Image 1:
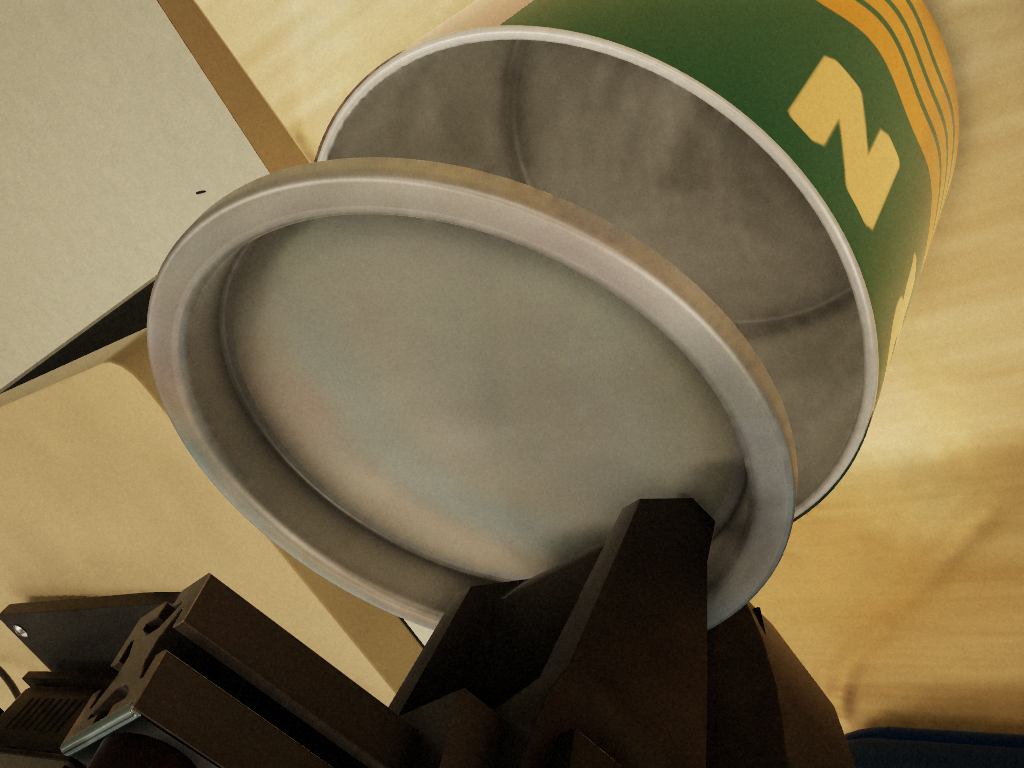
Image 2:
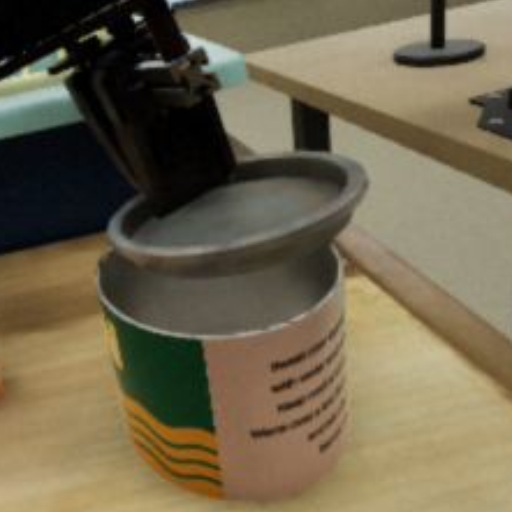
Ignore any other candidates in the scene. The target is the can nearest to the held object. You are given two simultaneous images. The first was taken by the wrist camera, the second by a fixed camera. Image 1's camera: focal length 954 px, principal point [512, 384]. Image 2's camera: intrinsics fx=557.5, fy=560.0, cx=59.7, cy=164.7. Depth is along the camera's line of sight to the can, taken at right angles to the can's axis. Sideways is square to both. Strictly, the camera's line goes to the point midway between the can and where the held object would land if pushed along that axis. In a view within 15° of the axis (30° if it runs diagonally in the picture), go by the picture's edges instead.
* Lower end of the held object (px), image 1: [477, 406]
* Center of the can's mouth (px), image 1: [559, 332]
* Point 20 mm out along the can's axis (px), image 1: [467, 453]
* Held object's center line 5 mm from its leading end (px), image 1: [462, 439]
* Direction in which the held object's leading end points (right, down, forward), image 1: [0.30, -0.67, 0.68]
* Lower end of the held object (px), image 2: [234, 225]
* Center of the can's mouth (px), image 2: [211, 261]
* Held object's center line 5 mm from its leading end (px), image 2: [229, 208]
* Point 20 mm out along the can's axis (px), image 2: [202, 195]
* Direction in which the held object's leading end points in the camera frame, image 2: [0.32, 0.93, 0.19]
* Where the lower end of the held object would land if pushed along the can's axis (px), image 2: [237, 252]
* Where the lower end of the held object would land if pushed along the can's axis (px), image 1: [512, 361]

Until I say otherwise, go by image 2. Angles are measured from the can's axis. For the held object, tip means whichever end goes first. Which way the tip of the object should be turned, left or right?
It should be turned to the left.

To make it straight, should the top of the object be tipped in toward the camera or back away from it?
It should be tipped 6 degrees in toward the camera.

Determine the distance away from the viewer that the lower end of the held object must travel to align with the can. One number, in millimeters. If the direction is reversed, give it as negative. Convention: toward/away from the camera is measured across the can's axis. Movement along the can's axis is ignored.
-4.1

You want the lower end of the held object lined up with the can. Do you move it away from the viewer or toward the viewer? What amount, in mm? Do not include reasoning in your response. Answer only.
4.1 mm toward
